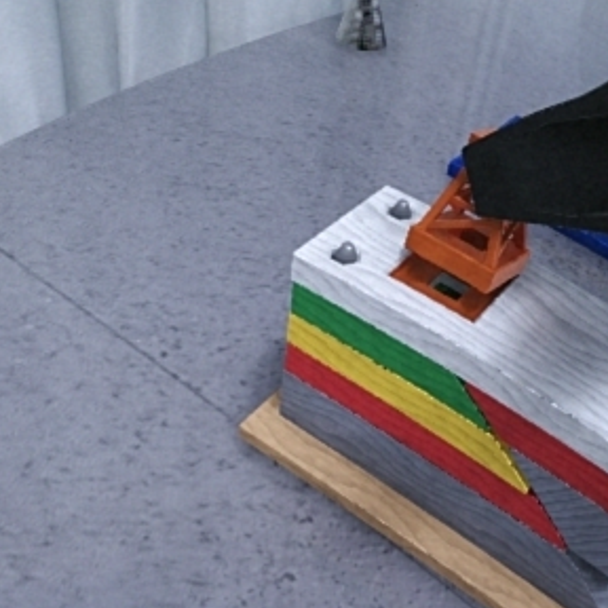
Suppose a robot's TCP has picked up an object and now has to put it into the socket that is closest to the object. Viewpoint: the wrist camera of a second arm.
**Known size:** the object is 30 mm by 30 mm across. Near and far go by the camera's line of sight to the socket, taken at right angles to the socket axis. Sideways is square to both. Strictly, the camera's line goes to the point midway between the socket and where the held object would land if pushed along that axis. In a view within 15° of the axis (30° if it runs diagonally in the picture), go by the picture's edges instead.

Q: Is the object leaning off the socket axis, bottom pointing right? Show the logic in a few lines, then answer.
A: Bottom at (464, 259)
10 mm back along its center line: (475, 232)
If it were straight, that would be at (472, 234)
The difference has a component of 2.4 px right
At about 3.29 px/mm, that's 2.4 / 3.29 = 0.7 mm
Its upper end leans asin(0.7 / 10) = 4° that way, so its bottom points left
Answer: no
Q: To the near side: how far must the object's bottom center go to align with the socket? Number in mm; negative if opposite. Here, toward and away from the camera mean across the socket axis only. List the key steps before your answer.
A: Bottom at (464, 259), socket at (453, 273)
Gap along the axis ≈ 4.1 mm
Pushed straight in, it lands at (461, 269)
Its miss has a component of 6.5 px to the far side
Scale that way ≈ 1.86 px/mm
Offset = 6.5 / 1.86 = 3.5 mm
Answer: 3.5
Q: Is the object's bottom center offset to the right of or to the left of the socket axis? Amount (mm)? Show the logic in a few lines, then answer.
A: Bottom at (464, 259), socket at (453, 273)
Gap along the axis ≈ 4.1 mm
Pushed straight in, it lands at (461, 269)
Its miss has a component of 7.4 px right
Scale that way ≈ 3.19 px/mm
Offset = 7.4 / 3.19 = 2.3 mm
Answer: 2.3 mm right
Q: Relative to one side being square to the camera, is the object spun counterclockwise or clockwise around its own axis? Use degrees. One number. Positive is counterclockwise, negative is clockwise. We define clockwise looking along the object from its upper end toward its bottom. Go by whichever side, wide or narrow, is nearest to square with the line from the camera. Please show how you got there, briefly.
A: Across its bottom, its midline runs from (425, 237) to (505, 283)
Square to the camera, that would run from (420, 241) to (509, 278)
So it's rolled about 19° clockwise
Answer: -19
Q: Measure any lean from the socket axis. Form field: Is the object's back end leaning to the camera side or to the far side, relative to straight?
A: The back end leans 12° to the far side.
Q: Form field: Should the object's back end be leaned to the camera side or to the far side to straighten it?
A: The back end should be leaned 12° to the camera side.
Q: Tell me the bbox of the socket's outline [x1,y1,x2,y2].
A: [383, 230, 517, 323]
